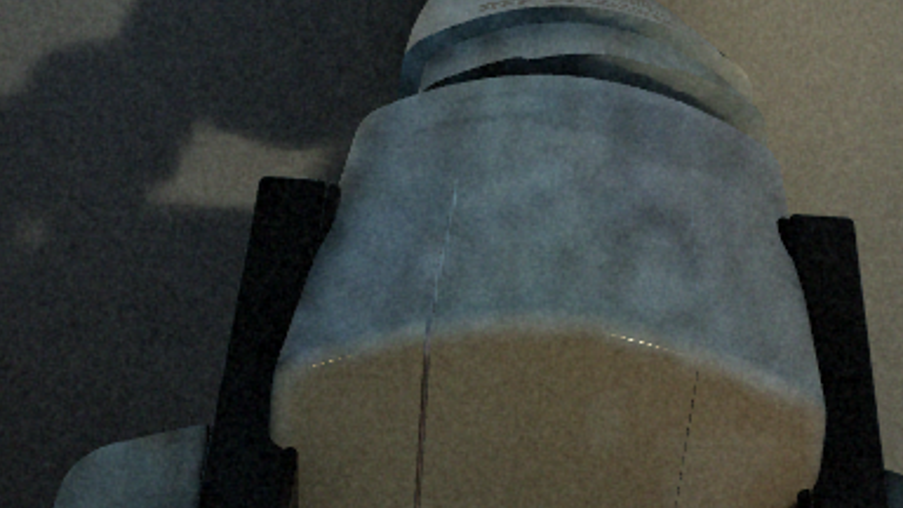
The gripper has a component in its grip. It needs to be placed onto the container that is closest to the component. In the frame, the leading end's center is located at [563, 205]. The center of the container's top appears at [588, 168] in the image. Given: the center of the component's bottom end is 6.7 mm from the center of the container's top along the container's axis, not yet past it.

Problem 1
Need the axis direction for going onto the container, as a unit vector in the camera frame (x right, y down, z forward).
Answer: [-0.06, -0.19, 0.98]

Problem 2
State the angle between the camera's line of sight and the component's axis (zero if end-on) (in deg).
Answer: 29°

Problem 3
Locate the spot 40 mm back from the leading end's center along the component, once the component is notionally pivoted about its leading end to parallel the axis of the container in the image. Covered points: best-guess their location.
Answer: [590, 313]

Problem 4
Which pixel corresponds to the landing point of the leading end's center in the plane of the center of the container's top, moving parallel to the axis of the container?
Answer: [560, 192]

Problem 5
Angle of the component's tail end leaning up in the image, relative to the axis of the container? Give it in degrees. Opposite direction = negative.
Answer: -16

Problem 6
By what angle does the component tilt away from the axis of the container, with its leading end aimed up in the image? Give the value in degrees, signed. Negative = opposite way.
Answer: 16

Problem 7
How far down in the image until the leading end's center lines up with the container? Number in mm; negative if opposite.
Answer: -3

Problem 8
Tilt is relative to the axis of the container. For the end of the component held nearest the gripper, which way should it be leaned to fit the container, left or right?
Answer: right

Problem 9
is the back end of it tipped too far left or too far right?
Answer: left

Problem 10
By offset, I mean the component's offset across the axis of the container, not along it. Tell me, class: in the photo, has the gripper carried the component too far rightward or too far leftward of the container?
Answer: It has carried it too far leftward.

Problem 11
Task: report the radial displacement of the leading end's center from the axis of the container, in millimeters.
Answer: 4 mm
